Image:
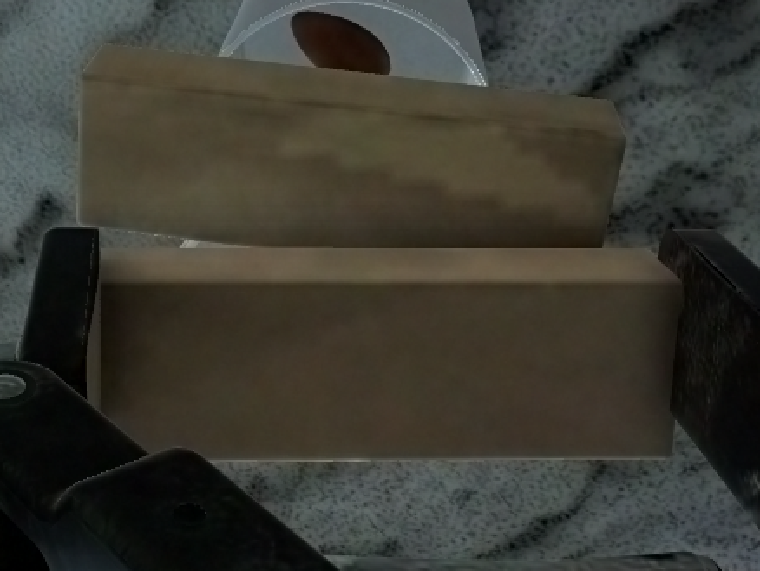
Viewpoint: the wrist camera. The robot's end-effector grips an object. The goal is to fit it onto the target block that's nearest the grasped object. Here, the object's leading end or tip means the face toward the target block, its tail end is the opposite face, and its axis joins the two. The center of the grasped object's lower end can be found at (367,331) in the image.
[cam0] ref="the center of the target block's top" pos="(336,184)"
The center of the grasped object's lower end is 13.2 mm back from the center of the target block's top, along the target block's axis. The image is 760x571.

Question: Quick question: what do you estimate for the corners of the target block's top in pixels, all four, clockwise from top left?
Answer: (77,70), (632,137), (594,298), (72,226)

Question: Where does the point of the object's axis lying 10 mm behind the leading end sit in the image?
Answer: (381,361)

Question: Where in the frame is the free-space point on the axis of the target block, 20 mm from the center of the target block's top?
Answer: (328,250)

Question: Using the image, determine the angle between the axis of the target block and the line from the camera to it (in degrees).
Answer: 25°

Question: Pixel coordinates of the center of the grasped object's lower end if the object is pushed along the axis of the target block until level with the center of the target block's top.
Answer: (370,284)

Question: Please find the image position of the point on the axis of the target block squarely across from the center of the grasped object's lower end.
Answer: (331,226)

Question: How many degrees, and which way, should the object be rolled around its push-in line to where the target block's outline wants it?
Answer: 4° clockwise.

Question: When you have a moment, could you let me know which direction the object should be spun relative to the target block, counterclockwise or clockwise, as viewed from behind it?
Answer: Clockwise

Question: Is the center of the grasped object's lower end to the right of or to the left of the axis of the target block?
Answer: Right

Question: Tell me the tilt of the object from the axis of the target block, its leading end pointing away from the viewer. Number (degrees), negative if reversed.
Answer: +10

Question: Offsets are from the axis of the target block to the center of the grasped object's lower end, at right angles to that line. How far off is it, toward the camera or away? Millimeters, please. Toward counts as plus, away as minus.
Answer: -15 mm
